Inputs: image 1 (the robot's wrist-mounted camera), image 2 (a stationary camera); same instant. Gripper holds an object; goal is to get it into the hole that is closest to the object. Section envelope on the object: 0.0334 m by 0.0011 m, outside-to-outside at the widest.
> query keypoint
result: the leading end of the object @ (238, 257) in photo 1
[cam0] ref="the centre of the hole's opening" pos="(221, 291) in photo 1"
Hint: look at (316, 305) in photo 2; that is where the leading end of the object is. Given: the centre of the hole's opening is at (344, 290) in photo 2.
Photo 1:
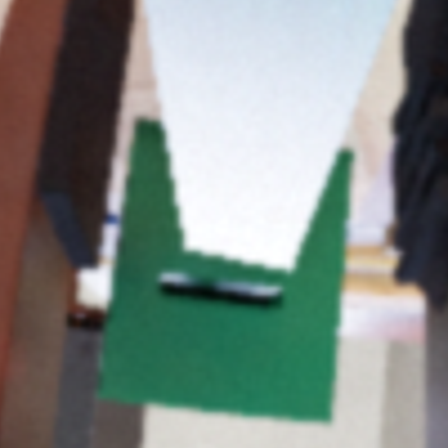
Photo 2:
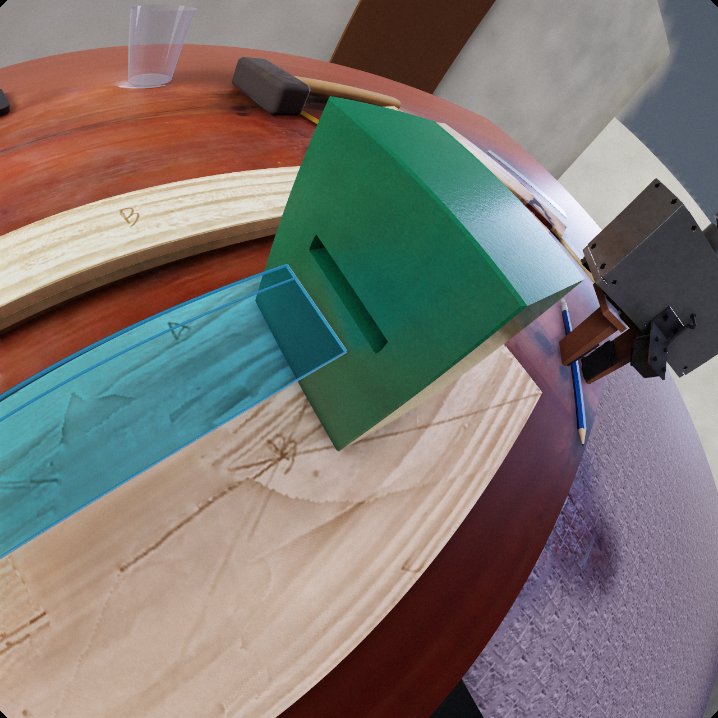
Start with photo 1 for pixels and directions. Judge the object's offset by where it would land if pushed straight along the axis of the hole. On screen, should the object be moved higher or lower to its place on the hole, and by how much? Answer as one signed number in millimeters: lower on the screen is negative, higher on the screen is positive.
-10.6 mm
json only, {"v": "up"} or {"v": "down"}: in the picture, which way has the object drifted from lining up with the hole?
{"v": "up"}
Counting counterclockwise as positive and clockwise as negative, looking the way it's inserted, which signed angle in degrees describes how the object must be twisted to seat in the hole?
6°
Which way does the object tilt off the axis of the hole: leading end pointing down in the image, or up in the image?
down
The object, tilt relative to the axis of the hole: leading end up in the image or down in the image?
down
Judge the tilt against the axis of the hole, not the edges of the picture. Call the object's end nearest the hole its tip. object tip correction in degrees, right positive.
-8
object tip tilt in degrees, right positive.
8
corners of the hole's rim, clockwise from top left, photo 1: (160, 272), (283, 288), (281, 309), (158, 293)
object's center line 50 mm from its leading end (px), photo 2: (157, 381)
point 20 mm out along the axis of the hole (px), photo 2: (279, 306)
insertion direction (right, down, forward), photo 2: [0.76, -0.30, 0.58]
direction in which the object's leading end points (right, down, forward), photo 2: [0.69, -0.42, 0.59]
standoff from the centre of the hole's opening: 2.8 mm
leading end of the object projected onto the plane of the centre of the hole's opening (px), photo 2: (324, 303)
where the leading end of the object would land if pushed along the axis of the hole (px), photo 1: (237, 259)
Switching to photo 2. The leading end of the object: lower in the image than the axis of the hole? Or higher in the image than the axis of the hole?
lower
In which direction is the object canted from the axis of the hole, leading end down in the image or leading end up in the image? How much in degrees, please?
up, 8°
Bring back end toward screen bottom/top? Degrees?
Toward screen top, 8°
